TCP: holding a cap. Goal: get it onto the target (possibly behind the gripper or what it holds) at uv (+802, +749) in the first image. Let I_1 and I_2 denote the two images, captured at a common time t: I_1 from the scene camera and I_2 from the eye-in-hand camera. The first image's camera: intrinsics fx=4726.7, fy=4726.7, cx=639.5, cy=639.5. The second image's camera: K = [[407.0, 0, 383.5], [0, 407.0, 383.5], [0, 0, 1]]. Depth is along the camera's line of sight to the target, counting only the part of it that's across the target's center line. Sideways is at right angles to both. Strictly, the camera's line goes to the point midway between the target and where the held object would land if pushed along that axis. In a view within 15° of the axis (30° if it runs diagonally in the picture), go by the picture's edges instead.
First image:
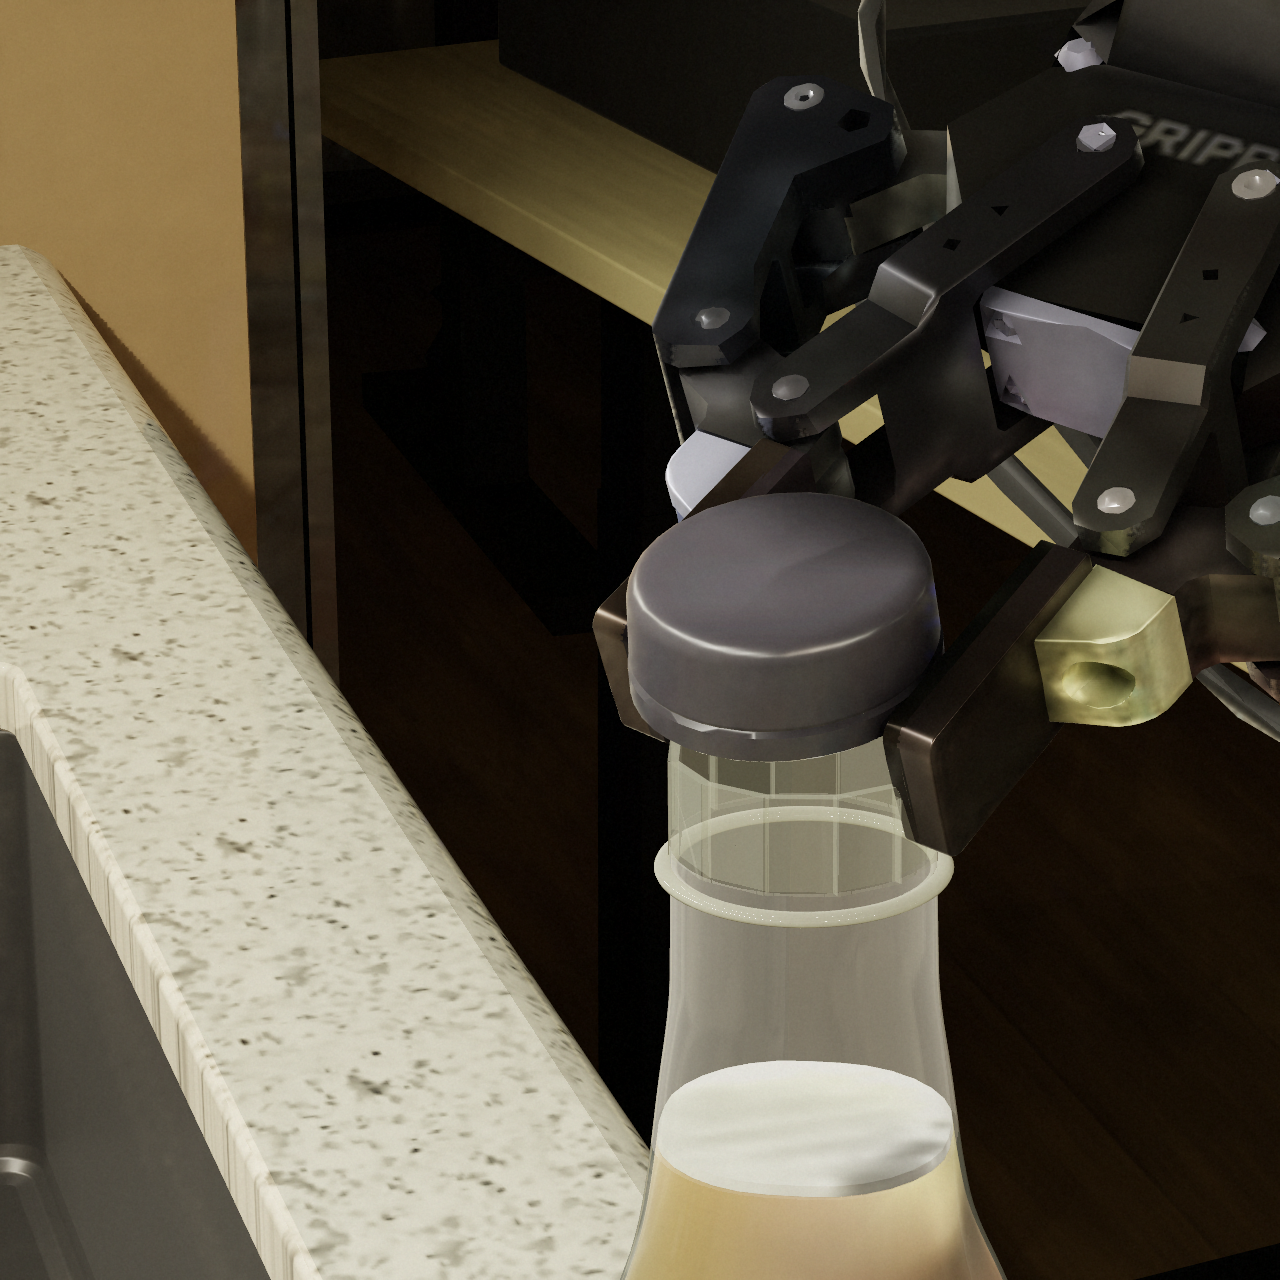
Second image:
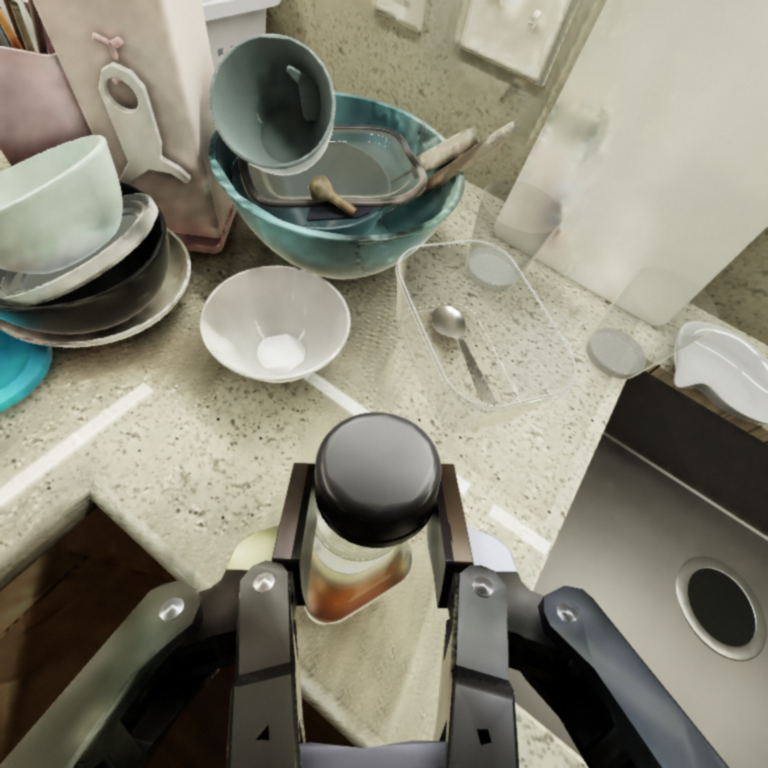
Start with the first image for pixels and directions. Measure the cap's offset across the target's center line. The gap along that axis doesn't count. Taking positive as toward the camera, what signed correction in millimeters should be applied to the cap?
+1.2 mm

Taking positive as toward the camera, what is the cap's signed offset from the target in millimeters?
-1.2 mm

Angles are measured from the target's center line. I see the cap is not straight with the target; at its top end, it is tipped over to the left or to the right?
It is tipped to the left.

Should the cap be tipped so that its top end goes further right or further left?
right

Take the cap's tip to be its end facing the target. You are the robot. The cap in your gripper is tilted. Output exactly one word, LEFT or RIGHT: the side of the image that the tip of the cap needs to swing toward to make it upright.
LEFT

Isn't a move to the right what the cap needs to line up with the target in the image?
Yes

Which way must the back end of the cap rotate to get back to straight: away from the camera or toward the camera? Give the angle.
Away from the camera, 13.6°

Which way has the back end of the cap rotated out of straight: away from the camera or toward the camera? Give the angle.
Toward the camera, 13.6°

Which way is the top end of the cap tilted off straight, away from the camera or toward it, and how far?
Toward the camera, 13.6 degrees
